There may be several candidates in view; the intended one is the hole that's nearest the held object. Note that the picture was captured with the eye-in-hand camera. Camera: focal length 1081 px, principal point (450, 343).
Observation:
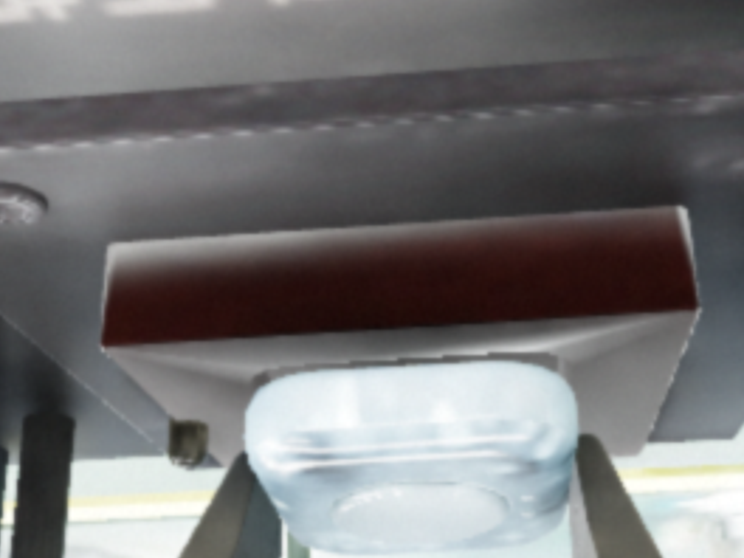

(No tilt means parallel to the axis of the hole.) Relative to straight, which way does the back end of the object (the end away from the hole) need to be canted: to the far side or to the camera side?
Far side
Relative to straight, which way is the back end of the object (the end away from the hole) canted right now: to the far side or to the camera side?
Camera side
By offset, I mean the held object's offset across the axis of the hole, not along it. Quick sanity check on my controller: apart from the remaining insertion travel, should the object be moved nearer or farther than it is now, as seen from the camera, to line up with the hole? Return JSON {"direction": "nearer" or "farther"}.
{"direction": "farther"}
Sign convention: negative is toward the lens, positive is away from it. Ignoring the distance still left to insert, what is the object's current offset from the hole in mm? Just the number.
-33.6
